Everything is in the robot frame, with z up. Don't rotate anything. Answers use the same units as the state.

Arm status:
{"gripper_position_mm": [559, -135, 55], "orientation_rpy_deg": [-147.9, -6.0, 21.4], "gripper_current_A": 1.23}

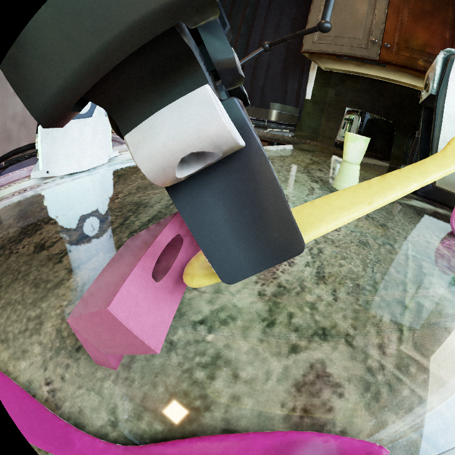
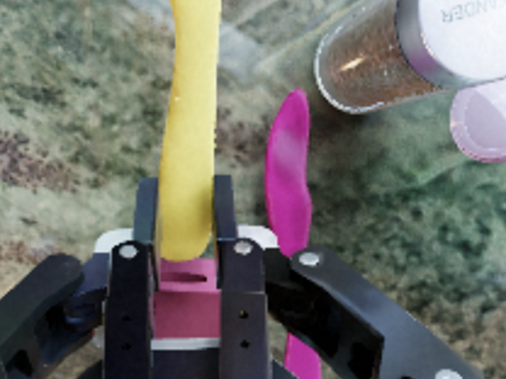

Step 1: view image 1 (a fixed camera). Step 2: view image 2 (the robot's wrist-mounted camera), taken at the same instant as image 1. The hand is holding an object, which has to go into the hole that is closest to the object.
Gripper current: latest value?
1.23 A
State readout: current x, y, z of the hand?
[559, -135, 55]
